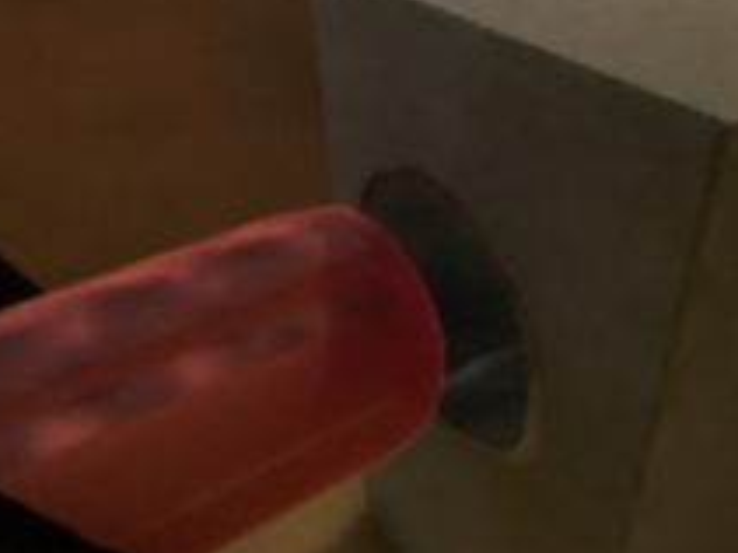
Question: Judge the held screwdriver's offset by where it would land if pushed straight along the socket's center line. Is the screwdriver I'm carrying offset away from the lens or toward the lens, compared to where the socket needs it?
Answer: It's offset toward the lens.
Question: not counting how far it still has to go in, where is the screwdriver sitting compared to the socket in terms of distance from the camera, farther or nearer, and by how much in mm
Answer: nearer, 2.0 mm
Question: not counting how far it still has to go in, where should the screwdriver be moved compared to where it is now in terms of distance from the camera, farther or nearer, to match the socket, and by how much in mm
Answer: farther, 2.0 mm
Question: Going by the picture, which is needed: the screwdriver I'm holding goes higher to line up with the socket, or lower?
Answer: lower
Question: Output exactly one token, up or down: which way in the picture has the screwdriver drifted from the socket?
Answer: up
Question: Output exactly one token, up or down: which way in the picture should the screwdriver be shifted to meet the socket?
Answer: down
